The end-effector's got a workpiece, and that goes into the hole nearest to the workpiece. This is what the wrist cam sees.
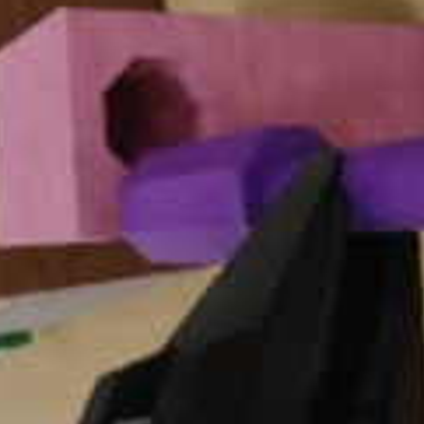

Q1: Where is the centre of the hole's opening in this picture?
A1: x=162, y=119
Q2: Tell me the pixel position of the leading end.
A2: x=166, y=206
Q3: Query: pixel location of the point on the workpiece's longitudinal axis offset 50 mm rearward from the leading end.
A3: x=344, y=189
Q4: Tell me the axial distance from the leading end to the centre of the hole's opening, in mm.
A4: 2.7 mm
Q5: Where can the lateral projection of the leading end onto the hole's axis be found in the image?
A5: x=169, y=117
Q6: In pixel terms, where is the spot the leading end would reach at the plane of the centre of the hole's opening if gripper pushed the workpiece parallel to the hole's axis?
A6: x=159, y=207
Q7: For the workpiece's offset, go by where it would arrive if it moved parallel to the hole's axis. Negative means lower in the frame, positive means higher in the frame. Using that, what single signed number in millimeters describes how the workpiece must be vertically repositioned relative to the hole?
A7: +14.4 mm
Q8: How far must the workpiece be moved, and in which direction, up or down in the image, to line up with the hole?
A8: 14.4 mm up
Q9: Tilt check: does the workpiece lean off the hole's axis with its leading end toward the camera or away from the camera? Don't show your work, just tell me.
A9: Away
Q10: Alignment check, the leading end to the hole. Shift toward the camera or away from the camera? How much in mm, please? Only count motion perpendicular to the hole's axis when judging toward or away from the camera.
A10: Away, 4.5 mm
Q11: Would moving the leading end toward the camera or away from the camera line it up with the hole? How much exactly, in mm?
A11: Away, 4.5 mm
